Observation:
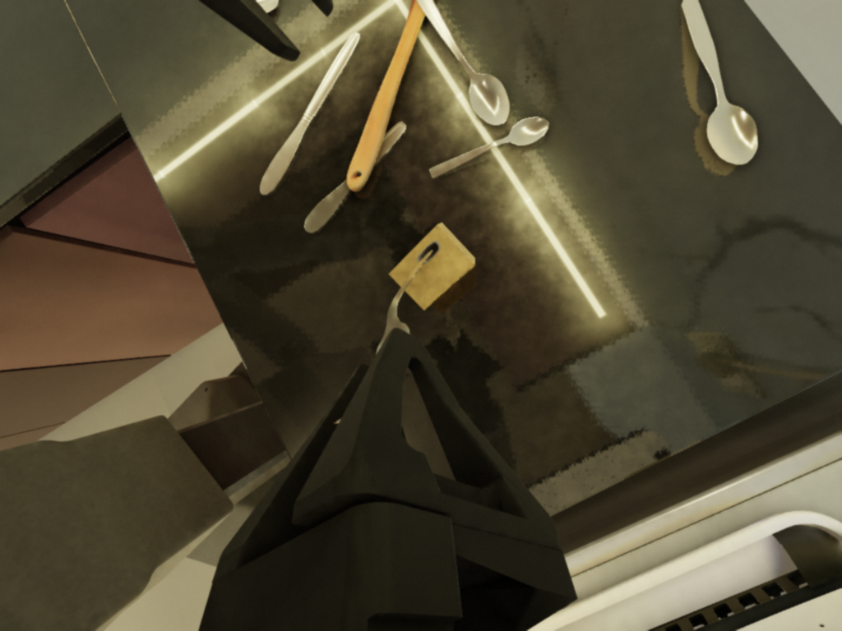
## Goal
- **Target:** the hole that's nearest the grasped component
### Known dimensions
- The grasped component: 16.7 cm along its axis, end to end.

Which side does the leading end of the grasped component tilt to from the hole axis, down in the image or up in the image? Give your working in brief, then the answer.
Leading end at (428, 253)
50 mm back along its center line: (414, 277)
If it were straight, that would be at (417, 264)
The difference has a component of 13.1 px down in the image
At about 1.62 px/mm, that's 13.1 / 1.62 = 8.1 mm
Its rear end leans asin(8.1 / 50) = 9° that way, so its leading end points up in the image
=> Up
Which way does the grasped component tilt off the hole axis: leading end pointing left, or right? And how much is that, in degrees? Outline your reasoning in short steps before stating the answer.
Leading end at (428, 253)
50 mm back along its center line: (414, 277)
If it were straight, that would be at (417, 264)
The difference has a component of 2.5 px left
At about 1.61 px/mm, that's 2.5 / 1.61 = 1.6 mm
Its rear end leans asin(1.6 / 50) = 2° that way, so its leading end points right
=> Right, 2°
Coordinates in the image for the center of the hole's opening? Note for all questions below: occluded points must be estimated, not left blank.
(428, 253)
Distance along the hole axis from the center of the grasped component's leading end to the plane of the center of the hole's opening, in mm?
Hard to tell when looking along the axis: probably 0 to 10 mm. A side view would help.
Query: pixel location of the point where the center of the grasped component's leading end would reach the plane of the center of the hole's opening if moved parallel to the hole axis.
(428, 253)
